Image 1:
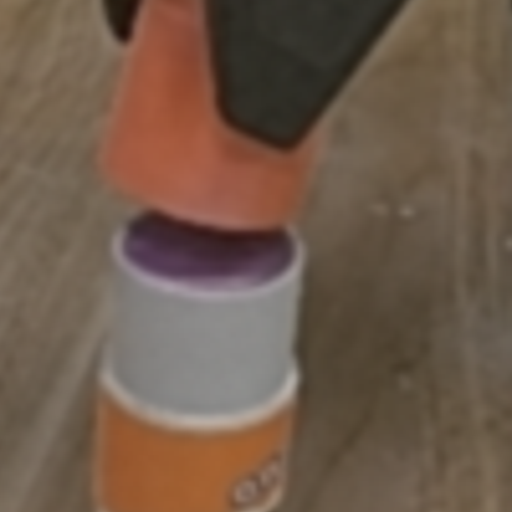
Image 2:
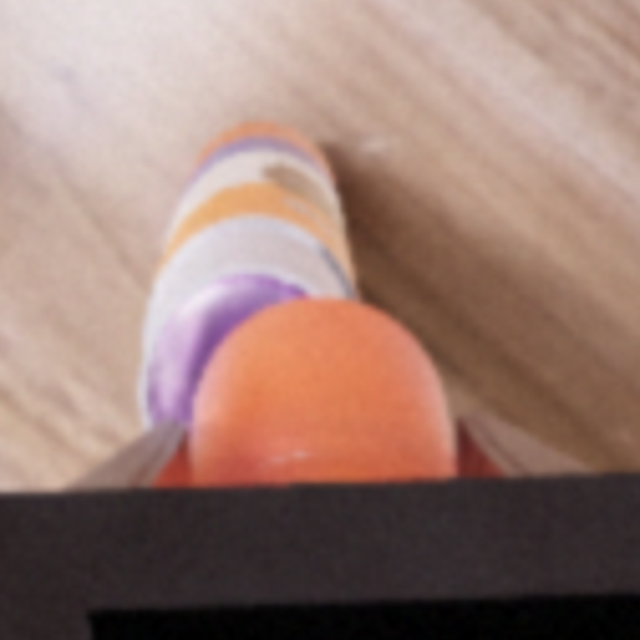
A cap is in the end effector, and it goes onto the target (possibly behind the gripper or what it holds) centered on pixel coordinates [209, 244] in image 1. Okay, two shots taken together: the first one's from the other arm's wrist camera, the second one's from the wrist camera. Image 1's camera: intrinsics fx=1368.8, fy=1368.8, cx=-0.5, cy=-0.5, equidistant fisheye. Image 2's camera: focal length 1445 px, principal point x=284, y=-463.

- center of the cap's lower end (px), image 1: x=198, y=184
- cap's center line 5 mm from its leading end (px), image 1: x=208, y=149
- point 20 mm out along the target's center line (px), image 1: x=219, y=101
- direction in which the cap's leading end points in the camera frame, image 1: [-0.21, 0.94, 0.26]
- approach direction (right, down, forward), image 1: [0.00, 0.94, 0.34]
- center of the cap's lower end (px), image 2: x=319, y=423
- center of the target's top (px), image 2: x=250, y=387
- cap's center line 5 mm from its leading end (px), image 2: x=321, y=452
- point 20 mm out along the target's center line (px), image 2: x=246, y=457
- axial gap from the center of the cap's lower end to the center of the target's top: 0.47 cm
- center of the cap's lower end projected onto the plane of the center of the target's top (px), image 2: x=318, y=408
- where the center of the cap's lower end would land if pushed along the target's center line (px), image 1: x=196, y=215
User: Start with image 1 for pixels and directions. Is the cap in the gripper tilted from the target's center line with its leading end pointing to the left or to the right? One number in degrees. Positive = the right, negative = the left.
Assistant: -11
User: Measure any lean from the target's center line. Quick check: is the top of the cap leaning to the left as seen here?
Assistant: No.
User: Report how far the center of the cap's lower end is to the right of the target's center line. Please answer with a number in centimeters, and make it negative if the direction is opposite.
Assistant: -0.19
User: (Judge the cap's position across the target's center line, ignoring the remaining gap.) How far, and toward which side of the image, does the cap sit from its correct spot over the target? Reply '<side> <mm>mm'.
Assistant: left 1.9mm
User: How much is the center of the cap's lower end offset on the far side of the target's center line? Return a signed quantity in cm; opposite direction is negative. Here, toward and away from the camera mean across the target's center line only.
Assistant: 0.75
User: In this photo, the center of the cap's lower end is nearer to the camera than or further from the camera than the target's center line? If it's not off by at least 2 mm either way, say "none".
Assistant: further
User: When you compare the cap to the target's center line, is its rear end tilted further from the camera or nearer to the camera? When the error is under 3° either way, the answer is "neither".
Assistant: further
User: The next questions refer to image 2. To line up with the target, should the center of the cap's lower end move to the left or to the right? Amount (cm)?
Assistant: left, 0.74 cm
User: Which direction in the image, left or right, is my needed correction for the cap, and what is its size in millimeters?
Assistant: Left, 7.4 mm
